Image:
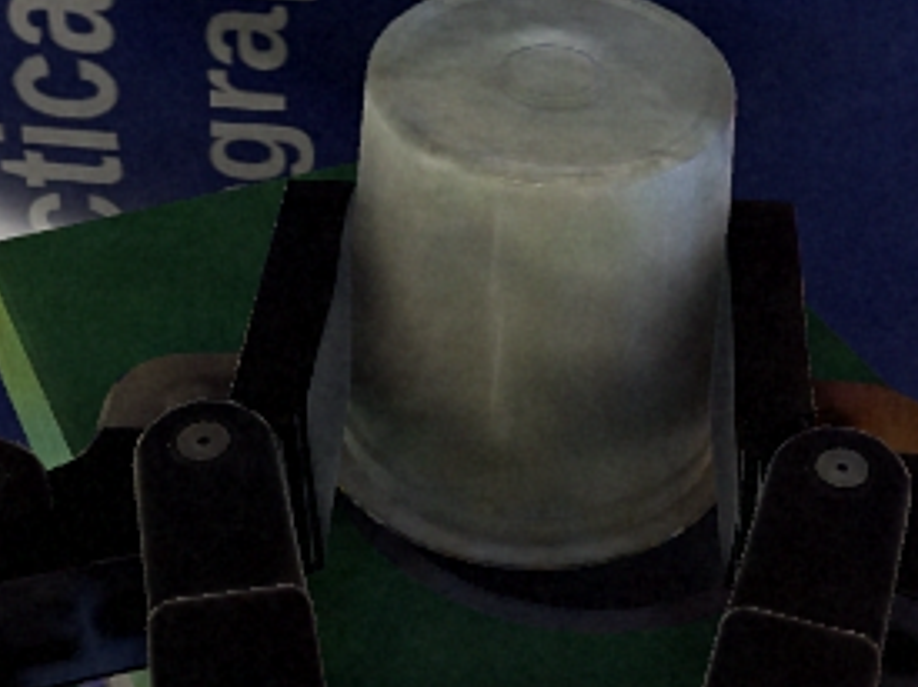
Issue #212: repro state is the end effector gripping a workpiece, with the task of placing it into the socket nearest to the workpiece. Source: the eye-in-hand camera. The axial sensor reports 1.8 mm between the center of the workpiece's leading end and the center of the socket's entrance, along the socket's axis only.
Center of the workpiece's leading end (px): (528,401)
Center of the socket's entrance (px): (582,440)
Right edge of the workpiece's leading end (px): (748,420)
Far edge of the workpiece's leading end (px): (542,262)
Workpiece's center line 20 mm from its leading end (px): (538,268)
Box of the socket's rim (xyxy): [355, 303, 806, 609]
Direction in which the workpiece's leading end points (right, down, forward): [-0.07, 0.76, 0.64]
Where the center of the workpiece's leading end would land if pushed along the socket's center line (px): (527,413)
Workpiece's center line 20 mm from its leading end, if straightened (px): (538,261)
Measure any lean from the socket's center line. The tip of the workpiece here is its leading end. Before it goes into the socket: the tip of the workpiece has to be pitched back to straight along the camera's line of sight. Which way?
Toward the lens
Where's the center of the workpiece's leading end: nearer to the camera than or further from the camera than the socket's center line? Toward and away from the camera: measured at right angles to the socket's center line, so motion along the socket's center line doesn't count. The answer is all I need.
Further
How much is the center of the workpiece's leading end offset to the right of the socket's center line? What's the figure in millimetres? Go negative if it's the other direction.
-6.5
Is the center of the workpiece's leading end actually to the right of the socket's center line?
No
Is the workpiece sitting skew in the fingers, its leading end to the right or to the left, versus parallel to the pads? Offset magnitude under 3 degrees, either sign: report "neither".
neither
